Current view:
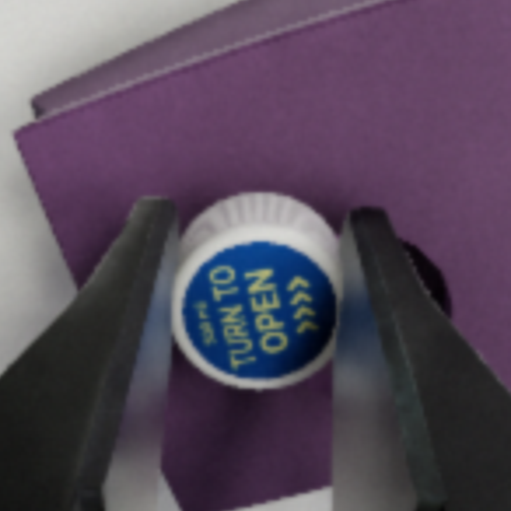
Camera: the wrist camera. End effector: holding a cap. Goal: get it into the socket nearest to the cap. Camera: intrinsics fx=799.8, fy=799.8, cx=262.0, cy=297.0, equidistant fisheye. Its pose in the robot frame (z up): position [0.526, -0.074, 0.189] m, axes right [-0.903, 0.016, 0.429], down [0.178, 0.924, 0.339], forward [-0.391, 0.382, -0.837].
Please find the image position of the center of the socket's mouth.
(360, 320)
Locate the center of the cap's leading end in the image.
(258, 273)
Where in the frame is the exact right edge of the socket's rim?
(452, 318)
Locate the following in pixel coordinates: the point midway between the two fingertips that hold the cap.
(258, 267)
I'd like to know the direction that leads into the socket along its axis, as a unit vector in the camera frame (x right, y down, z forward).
[0.05, -0.38, 0.92]
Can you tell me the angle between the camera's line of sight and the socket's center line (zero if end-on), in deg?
24°
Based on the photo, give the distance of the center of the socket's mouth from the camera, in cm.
14.8 cm
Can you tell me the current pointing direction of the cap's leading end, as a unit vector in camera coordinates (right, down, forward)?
[-0.02, -0.43, 0.90]
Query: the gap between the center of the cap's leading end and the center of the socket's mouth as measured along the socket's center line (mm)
2.7 mm
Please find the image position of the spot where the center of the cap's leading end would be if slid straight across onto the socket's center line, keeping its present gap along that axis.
(361, 326)
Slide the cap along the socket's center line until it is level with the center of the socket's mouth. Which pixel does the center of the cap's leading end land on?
(259, 268)
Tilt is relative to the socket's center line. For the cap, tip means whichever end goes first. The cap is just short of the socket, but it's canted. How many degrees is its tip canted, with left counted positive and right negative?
+4°
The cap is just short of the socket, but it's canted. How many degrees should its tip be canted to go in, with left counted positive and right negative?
-4°
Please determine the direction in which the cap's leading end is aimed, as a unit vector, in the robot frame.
[-0.41, -0.06, -0.91]
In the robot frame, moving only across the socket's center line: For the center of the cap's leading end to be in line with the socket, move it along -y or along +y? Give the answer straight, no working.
+y
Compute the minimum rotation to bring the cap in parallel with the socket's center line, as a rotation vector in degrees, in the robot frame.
[3, 4, -2]
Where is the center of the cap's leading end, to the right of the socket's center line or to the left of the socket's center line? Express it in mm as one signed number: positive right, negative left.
-18.3
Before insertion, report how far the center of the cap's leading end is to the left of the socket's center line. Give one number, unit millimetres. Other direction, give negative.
18.3
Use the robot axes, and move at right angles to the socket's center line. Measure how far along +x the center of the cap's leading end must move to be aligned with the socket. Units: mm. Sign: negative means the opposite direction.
-16.3
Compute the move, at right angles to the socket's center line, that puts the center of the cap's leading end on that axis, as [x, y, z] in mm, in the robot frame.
[-16.3, 10.2, 8.8]
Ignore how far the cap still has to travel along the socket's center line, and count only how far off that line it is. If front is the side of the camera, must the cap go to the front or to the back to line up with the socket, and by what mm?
To the back, 10.6 mm.
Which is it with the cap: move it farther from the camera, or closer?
Move it farther from the camera, 10.6 mm.
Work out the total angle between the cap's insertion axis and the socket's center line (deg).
5°
